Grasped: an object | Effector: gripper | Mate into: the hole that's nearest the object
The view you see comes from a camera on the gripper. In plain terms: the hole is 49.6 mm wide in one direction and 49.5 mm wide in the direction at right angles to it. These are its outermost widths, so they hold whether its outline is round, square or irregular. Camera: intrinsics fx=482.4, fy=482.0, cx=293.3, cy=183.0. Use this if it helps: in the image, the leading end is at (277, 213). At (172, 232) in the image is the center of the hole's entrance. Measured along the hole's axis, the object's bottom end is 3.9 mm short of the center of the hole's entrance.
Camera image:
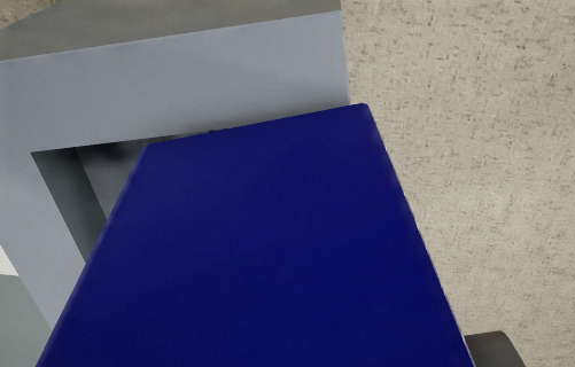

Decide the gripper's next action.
Swing the object's back end 5° left, pivoting on its leading end. Roll it 2° clockwise, as seen from its back end. Shift the object 21.2 mm left and 16.2 mm away from the camera. Then push it straight in.
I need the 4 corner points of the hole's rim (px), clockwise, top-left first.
(28, 151), (254, 123), (293, 300), (110, 313)
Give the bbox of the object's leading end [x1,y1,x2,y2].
[141, 99, 389, 302]
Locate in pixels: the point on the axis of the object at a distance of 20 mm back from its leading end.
(277, 279)
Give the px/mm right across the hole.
4.4
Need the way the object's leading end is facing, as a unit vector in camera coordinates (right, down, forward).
[-0.03, -0.54, 0.84]
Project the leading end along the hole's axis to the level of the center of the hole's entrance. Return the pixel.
(278, 203)
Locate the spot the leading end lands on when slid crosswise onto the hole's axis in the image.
(167, 242)
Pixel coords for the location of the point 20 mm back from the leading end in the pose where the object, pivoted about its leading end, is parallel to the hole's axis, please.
(268, 279)
